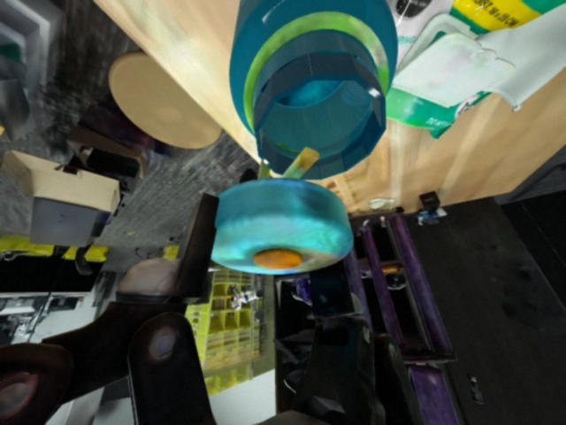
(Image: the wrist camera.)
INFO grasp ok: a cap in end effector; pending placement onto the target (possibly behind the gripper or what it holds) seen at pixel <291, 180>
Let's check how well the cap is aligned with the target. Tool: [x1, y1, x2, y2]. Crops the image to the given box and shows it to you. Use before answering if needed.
[170, 130, 390, 350]
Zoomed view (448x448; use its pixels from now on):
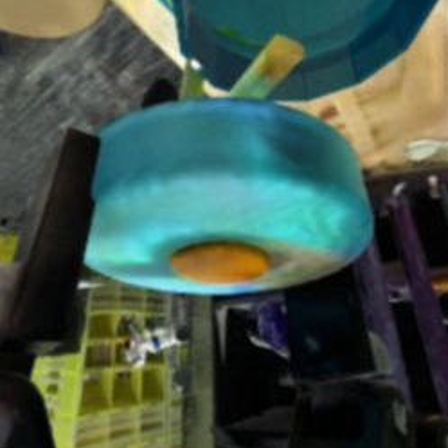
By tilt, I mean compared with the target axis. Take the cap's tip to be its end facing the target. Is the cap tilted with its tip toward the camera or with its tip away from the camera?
It's tilted 8° with its tip away from the camera.
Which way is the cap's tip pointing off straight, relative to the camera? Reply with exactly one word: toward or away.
away
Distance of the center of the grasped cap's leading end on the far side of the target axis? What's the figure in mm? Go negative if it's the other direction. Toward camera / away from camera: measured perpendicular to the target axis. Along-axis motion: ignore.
-2
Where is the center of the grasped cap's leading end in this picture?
(219, 191)
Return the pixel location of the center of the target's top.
(246, 102)
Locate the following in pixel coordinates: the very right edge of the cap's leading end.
(355, 184)
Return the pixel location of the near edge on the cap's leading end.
(207, 92)
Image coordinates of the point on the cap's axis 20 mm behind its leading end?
(221, 268)
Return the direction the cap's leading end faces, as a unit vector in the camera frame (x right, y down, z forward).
[-0.03, -0.83, 0.56]
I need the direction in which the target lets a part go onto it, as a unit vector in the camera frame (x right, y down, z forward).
[-0.04, -0.90, 0.44]
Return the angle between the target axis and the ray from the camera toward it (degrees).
54°
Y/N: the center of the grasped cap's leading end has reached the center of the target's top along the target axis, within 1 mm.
no
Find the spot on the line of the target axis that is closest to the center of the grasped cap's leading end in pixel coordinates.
(253, 192)
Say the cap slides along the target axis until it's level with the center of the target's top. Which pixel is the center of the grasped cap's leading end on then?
(217, 100)
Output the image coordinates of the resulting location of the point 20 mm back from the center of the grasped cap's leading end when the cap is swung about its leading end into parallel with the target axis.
(222, 271)
